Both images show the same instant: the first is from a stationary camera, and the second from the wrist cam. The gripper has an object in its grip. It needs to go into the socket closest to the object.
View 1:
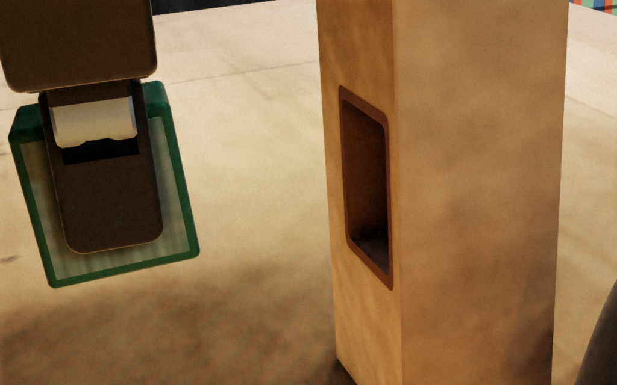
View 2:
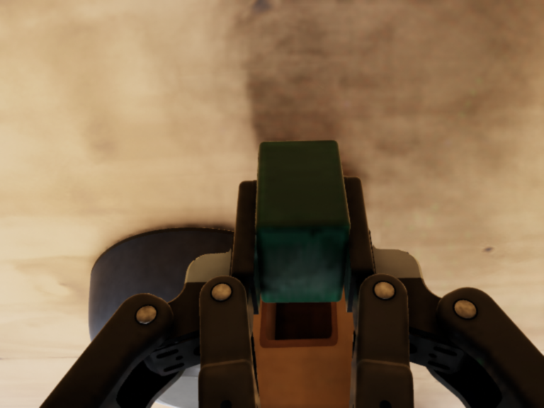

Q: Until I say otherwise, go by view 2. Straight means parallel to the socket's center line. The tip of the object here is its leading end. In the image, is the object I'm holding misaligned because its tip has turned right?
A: No

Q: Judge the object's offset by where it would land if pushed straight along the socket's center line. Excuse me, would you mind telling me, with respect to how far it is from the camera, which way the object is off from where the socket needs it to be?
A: Too near the camera

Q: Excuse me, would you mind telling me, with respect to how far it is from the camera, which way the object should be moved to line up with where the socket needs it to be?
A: Farther from the camera

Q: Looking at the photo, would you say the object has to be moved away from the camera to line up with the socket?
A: Yes

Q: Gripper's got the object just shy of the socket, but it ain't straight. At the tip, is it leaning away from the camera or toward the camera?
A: Toward

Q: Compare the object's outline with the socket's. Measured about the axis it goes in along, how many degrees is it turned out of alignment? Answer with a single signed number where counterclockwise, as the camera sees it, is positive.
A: +3 degrees

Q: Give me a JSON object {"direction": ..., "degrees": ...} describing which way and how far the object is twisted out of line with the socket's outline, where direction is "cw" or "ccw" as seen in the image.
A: {"direction": "ccw", "degrees": 3}

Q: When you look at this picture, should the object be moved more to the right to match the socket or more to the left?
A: left
